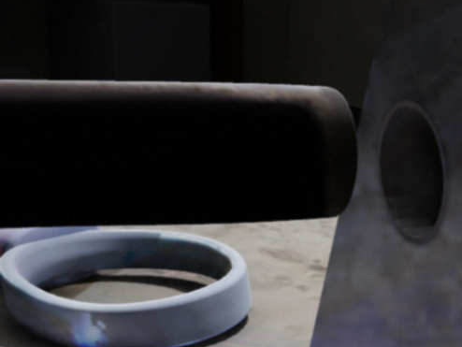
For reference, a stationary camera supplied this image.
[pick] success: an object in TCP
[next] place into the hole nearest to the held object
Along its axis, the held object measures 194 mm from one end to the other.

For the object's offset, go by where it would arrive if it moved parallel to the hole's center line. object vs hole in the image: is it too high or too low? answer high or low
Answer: high
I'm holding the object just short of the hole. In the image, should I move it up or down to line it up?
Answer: down
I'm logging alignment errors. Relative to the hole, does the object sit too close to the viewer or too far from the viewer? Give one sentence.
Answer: It sits too far from the viewer.
